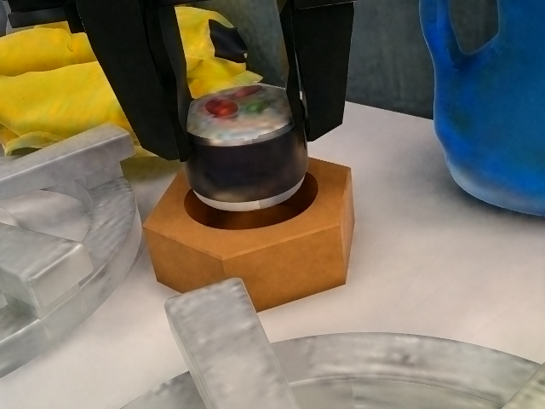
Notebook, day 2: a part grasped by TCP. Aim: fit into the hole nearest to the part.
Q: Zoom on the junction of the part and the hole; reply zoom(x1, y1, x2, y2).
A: zoom(120, 70, 340, 290)
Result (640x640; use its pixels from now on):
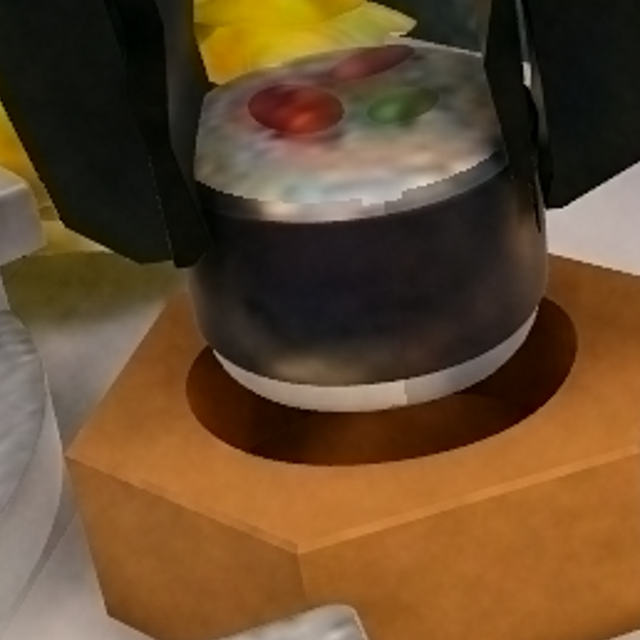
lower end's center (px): (375, 331)
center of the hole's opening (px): (379, 361)
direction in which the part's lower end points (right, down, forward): [0.12, 0.83, 0.55]
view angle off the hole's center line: 61.7°
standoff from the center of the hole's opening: 2 mm
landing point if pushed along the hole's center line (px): (377, 345)
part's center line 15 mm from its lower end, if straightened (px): (351, 189)
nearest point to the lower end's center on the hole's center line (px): (376, 347)
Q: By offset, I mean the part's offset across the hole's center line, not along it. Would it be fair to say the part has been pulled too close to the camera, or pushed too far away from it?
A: pushed
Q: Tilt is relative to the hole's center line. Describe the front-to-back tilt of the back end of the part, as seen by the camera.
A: Leaning toward the camera
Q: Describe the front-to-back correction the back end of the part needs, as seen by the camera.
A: Leaning away from the camera
